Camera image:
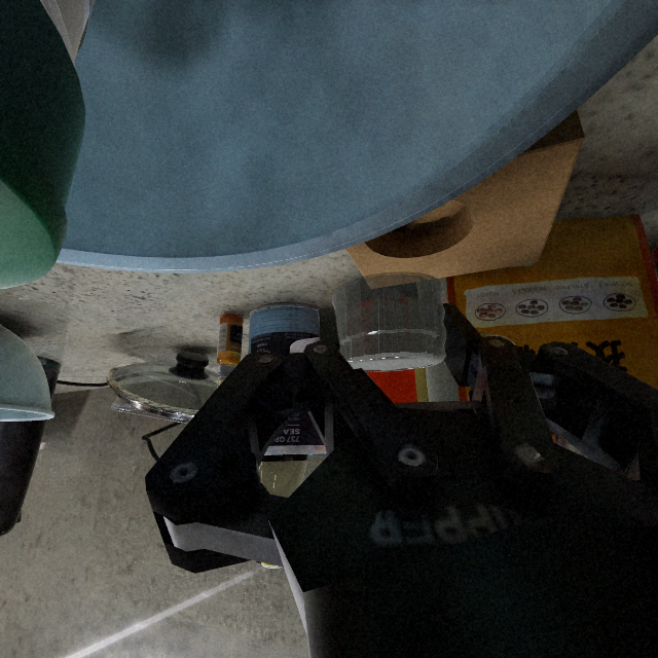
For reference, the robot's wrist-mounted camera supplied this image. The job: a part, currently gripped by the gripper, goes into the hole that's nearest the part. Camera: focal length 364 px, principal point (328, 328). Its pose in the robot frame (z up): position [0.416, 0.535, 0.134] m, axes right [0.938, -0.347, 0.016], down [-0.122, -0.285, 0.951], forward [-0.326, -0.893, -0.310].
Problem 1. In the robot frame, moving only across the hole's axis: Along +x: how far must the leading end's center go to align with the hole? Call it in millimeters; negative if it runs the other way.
16.5

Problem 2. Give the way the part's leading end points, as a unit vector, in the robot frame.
[0.02, 0.08, -1.00]

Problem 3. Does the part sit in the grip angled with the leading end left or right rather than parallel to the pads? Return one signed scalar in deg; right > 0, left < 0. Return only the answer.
0.3

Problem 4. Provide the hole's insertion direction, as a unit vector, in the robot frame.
[0.00, 0.00, -1.00]

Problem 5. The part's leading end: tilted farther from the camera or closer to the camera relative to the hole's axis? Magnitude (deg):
closer, 4.9°

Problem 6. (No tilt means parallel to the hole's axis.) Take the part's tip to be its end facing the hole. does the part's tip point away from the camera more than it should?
no

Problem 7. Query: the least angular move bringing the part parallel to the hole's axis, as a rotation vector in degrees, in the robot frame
[-5, 1, 0]

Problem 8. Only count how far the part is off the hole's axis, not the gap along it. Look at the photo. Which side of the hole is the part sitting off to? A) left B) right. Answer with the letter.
A

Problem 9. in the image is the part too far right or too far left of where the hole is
too far left

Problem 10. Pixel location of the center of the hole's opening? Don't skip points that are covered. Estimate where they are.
(416, 231)

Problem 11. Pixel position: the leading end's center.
(385, 291)

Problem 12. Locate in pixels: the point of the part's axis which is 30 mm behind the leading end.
(390, 355)

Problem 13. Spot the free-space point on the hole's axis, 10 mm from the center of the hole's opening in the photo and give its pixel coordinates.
(418, 250)

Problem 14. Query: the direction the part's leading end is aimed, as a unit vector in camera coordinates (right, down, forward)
[-0.03, -0.97, 0.23]

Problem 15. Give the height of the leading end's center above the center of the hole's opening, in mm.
29.4 mm

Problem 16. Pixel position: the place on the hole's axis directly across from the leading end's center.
(422, 287)

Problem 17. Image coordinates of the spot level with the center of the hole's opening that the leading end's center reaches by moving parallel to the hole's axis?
(382, 236)

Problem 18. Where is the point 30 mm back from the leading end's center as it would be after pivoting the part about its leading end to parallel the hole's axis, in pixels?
(390, 354)
